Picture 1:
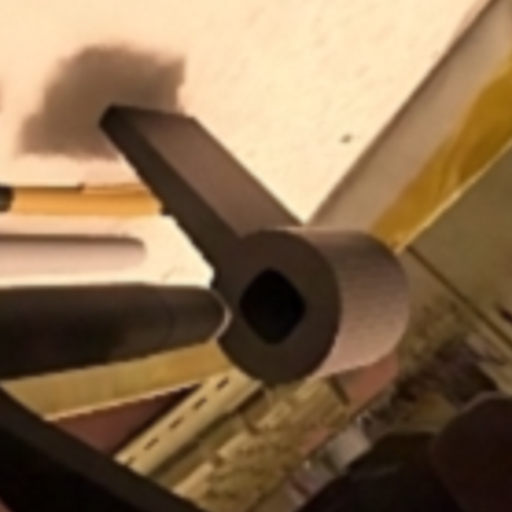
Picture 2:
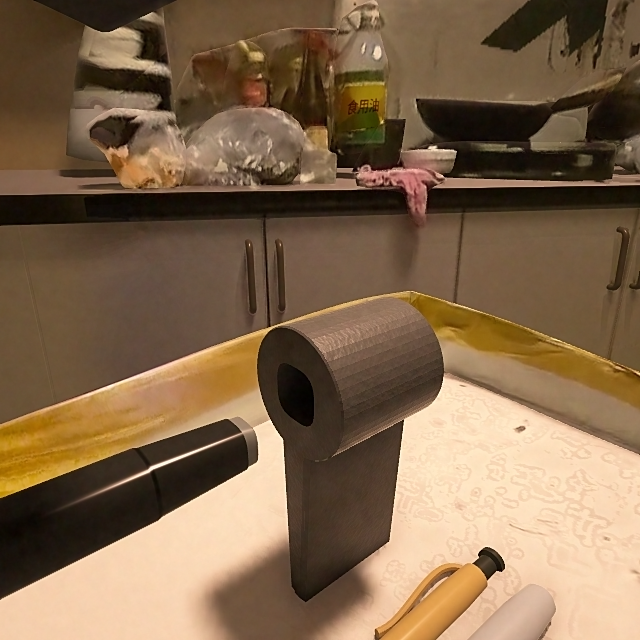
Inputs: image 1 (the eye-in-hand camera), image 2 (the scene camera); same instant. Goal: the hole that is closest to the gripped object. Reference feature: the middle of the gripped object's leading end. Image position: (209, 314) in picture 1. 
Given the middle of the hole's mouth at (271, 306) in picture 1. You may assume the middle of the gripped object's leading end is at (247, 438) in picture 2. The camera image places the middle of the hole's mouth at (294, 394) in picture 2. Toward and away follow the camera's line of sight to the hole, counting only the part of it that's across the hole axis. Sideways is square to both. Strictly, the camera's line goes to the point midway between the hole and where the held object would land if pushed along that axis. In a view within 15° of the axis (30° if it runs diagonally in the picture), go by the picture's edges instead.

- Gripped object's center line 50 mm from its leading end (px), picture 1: (63, 328)
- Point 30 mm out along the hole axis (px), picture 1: (202, 315)
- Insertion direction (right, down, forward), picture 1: [0.58, 0.07, 0.81]
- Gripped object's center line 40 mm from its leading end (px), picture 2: (74, 514)
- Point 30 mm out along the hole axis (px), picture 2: (194, 434)
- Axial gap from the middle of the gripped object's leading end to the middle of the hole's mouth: 1.8 cm
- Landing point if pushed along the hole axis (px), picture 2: (305, 413)
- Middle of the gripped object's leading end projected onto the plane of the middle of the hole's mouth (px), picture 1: (250, 308)
